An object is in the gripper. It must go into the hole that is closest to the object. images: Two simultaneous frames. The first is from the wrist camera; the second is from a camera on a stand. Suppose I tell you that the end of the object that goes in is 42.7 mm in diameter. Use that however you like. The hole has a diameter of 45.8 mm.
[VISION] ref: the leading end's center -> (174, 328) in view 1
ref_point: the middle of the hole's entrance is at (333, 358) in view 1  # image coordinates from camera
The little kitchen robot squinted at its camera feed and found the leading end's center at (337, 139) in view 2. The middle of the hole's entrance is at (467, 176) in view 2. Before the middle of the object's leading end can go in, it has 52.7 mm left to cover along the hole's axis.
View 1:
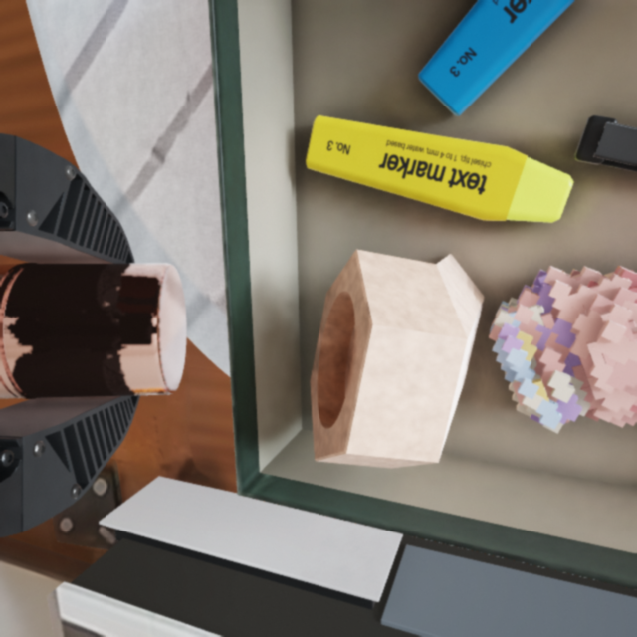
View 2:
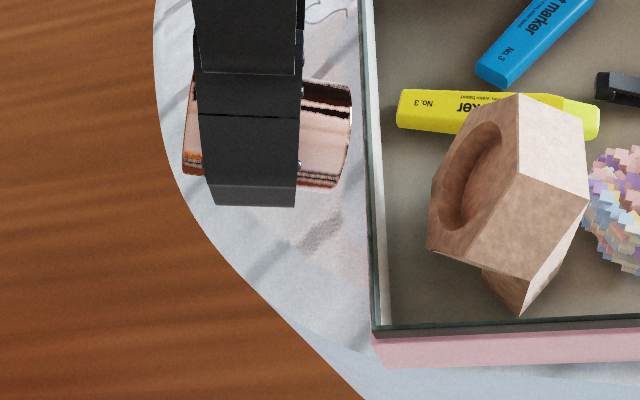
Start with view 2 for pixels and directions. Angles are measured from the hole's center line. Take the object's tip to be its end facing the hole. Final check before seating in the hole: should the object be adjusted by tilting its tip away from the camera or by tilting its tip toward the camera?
It should be adjusted by tilting its tip 3° toward the camera.

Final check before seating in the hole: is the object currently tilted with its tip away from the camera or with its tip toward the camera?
It is tilted with its tip 3° away from the camera.

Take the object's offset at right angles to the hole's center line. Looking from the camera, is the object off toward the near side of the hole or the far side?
Far side

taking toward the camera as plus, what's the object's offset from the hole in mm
-7 mm

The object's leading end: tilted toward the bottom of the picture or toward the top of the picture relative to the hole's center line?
up
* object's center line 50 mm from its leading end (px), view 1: (16, 330)
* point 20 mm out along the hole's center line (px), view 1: (274, 350)
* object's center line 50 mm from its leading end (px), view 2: (208, 119)
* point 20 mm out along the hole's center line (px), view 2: (422, 158)
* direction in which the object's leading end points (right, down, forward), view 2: [0.97, 0.13, 0.20]
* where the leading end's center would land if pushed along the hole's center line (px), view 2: (456, 184)
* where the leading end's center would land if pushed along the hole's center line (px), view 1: (329, 350)
